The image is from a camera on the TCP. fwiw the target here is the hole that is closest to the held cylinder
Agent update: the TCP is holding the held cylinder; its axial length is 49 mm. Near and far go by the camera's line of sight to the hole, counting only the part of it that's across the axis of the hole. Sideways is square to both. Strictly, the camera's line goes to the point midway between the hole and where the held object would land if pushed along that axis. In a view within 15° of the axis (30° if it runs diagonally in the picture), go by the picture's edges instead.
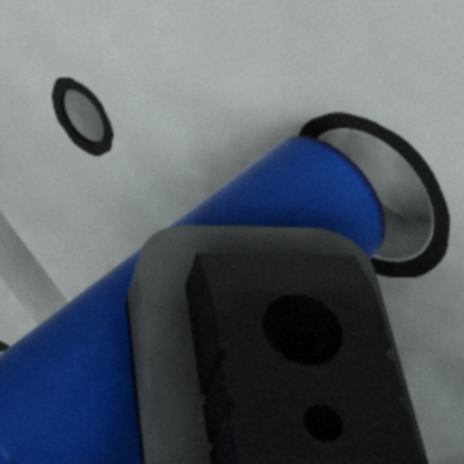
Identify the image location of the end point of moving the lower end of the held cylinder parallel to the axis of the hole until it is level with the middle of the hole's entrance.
(359, 170)

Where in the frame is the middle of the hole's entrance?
(367, 196)

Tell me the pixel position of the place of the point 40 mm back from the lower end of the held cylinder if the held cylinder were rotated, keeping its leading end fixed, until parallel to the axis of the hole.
(63, 420)

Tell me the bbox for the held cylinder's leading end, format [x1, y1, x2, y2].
[269, 133, 387, 260]

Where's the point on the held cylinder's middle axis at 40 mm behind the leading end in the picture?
(61, 419)

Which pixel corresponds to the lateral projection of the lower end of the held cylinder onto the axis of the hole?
(335, 224)

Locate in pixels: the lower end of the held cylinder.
(326, 197)

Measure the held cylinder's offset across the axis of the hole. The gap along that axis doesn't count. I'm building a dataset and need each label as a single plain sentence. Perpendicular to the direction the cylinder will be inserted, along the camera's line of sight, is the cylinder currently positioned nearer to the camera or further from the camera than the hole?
It is positioned nearer to the camera.

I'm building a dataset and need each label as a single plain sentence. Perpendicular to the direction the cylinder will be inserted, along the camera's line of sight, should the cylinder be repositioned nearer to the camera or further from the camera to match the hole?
It should be repositioned further from the camera.

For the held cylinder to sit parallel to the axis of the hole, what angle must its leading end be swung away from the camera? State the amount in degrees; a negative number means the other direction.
0

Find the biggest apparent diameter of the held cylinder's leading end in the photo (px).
147 px

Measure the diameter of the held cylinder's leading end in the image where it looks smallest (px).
91 px

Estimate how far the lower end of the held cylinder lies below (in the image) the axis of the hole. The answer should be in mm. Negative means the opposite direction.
-2.8

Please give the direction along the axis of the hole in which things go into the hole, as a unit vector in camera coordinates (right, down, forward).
[0.68, -0.44, 0.59]

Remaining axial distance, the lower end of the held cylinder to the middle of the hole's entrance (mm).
6.2 mm
